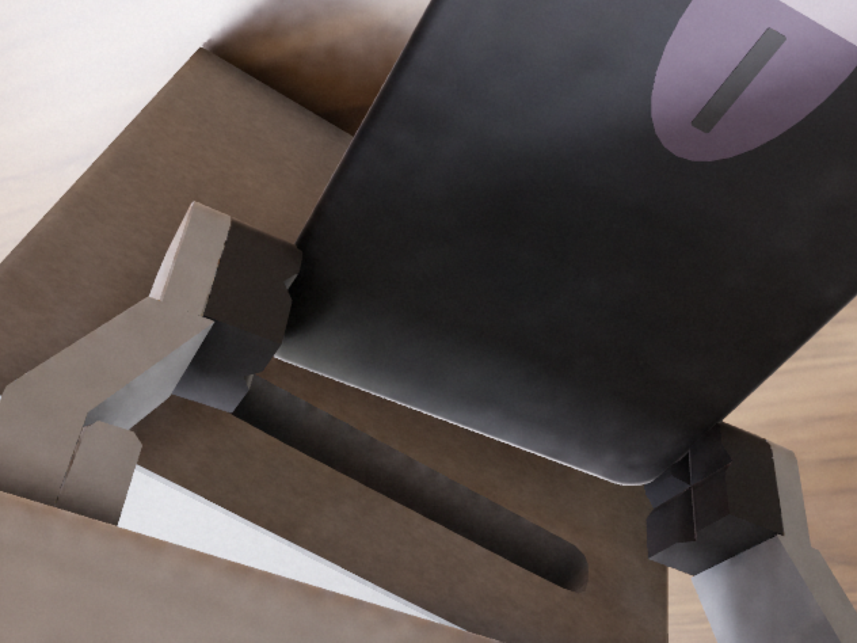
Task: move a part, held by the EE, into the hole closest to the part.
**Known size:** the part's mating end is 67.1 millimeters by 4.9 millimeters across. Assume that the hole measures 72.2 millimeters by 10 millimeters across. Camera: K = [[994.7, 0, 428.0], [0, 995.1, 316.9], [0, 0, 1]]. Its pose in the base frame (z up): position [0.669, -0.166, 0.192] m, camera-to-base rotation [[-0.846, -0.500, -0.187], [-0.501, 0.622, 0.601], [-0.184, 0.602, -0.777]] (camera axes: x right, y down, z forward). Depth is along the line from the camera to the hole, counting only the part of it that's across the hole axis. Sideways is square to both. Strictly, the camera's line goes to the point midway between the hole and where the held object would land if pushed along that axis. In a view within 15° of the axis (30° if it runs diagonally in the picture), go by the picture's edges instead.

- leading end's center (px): [456, 419]
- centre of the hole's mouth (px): [401, 478]
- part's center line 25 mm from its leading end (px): [549, 306]
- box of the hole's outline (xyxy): [197, 359, 588, 592]
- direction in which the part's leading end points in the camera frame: [-0.47, 0.66, 0.59]

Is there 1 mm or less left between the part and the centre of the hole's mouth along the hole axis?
no
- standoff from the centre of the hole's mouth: 19.5 mm
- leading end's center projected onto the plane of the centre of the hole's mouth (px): [395, 489]

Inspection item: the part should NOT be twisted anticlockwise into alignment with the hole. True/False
True

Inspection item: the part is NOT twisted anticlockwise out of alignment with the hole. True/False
False

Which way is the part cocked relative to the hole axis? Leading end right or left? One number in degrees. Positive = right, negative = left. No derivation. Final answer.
1

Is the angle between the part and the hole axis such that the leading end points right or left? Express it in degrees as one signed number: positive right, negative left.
1

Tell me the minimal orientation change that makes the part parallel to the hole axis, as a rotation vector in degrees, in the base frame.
[-1, 0, -1]

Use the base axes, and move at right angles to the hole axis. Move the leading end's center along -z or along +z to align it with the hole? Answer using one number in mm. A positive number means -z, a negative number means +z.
2.8

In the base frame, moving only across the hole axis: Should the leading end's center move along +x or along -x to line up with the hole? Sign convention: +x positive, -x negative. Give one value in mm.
-0.5

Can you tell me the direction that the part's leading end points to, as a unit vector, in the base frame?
[-0.04, 1.00, 0.02]

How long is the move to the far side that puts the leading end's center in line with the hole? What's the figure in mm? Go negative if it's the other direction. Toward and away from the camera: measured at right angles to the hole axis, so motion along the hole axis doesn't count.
2.8

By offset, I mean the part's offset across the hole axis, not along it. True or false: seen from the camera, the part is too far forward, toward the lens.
True

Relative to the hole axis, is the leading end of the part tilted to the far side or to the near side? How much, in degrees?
1 deg to the near side

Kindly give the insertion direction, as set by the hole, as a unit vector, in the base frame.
[-0.02, 1.00, 0.00]
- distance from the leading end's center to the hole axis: 2.9 mm
